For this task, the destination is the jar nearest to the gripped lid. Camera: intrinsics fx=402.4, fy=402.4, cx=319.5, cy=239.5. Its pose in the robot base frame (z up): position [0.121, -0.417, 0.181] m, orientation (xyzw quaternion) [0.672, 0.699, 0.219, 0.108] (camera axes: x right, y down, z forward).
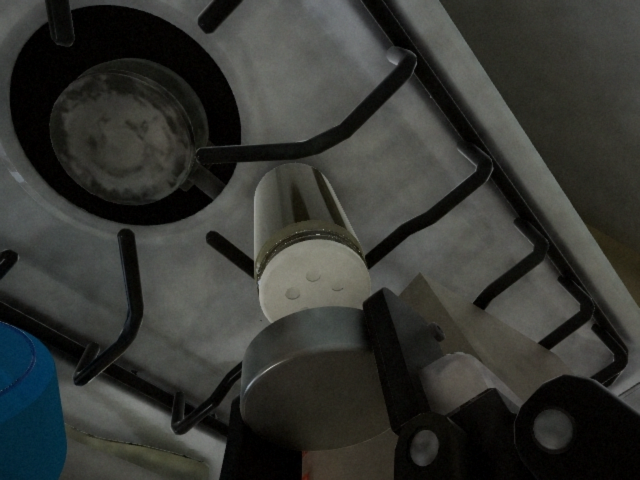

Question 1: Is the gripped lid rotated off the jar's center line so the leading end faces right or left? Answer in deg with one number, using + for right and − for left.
3
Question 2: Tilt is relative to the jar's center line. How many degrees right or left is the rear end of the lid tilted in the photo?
3° left.
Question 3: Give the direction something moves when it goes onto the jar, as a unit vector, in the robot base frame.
[0.00, 0.00, -1.00]
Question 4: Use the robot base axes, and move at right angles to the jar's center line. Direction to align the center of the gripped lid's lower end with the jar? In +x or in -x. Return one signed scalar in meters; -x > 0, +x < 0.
0.0007
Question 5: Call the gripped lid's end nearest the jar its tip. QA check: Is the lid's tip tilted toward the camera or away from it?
The tip is tilted 8° toward the camera.
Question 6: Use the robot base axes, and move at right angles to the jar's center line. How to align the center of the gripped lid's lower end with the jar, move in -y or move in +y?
+y
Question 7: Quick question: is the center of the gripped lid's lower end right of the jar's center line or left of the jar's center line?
Left
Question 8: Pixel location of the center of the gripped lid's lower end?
[323, 363]
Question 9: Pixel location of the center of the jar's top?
[316, 295]
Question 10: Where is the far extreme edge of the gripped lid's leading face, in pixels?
[334, 407]
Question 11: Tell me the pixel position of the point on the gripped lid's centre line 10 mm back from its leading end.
[328, 395]
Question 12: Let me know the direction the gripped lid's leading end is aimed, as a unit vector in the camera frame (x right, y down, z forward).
[-0.11, -0.57, 0.81]
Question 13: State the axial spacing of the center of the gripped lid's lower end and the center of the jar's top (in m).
0.0318 m
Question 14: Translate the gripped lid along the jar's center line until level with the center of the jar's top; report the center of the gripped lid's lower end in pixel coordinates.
[309, 297]
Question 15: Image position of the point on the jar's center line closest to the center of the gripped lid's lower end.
[332, 360]
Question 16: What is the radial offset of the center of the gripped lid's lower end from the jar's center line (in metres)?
0.0024 m
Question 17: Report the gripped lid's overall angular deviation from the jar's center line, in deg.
8°
